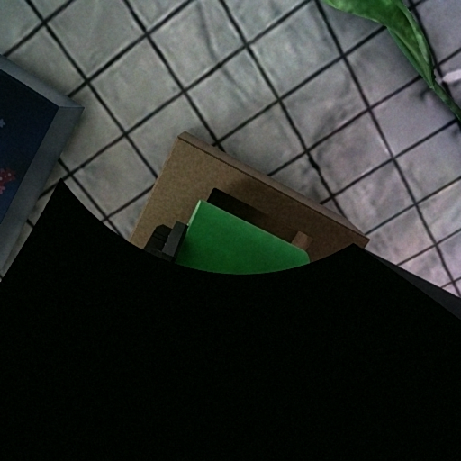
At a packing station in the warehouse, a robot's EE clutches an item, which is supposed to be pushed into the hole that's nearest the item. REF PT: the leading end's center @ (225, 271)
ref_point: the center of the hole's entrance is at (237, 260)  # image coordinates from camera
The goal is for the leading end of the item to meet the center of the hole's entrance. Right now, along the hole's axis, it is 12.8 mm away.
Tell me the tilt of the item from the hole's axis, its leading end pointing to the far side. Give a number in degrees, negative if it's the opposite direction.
12.2
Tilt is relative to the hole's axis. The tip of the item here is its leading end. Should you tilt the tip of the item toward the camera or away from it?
toward
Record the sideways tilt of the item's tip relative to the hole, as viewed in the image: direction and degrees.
Left, 6.0°
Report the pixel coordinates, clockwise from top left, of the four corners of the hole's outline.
(214, 187), (313, 238), (258, 323), (164, 281)
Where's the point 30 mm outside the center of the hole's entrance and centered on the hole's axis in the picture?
(240, 283)
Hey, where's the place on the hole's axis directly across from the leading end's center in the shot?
(238, 269)
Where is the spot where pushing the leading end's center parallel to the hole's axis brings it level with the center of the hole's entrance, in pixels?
(224, 262)
